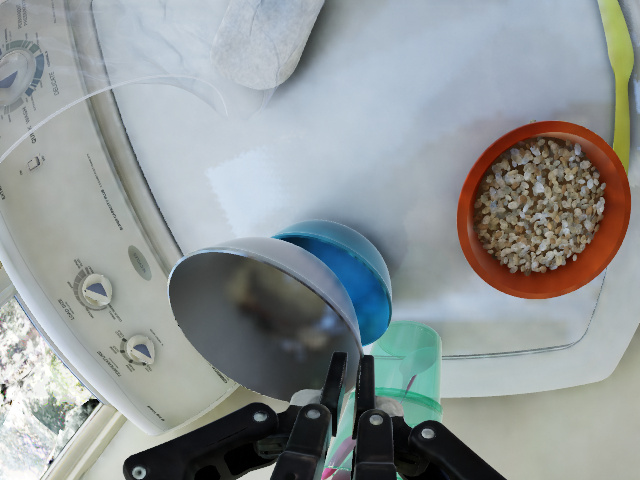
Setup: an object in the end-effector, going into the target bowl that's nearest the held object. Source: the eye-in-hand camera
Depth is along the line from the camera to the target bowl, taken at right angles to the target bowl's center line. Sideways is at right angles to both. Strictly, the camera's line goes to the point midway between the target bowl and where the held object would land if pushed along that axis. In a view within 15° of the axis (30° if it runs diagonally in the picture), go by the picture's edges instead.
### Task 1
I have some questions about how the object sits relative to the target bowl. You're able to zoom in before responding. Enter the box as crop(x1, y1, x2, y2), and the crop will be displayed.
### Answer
crop(150, 150, 440, 440)
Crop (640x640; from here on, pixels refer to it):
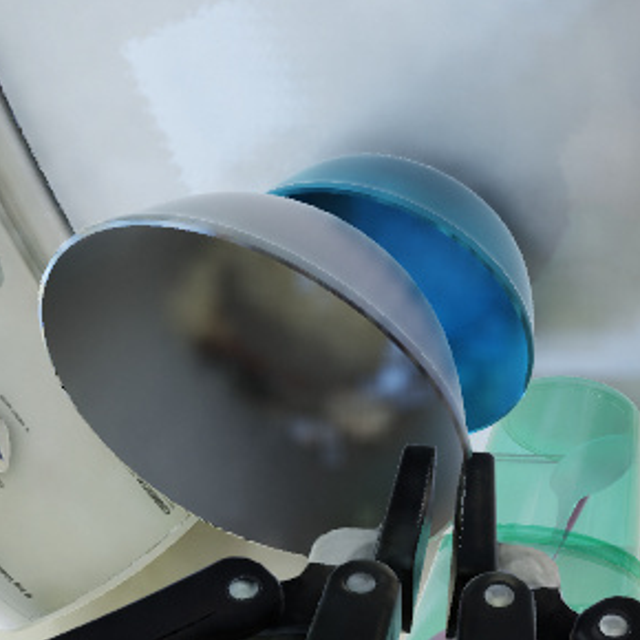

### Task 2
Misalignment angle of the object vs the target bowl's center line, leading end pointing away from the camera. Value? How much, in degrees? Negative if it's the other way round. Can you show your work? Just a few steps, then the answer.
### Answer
Leading end at (302, 308)
50 mm back along its center line: (228, 424)
If it were straight, that would be at (220, 431)
The difference has a component of 9.3 px towards the camera
At about 1.79 px/mm, that's 9.3 / 1.79 = 5.2 mm
Its tail end leans asin(5.2 / 50) = 6° that way, so its leading end points away from the camera
Final answer: +6

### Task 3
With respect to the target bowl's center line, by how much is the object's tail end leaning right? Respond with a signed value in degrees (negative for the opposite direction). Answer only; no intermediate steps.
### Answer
+1

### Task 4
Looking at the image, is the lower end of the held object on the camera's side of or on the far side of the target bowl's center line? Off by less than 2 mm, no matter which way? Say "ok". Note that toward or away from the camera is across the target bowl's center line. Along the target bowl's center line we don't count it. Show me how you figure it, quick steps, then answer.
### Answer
Leading end at (302, 308), target bowl at (363, 332)
Gap along the axis ≈ 11.0 mm
Pushed straight in, it lands at (317, 286)
Its miss has a component of 16.2 px towards the camera
Scale that way ≈ 2.08 px/mm
Offset = 16.2 / 2.08 = 7.8 mm
Final answer: camera's side
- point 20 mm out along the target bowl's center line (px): (339, 376)
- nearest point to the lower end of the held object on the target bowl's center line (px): (350, 356)
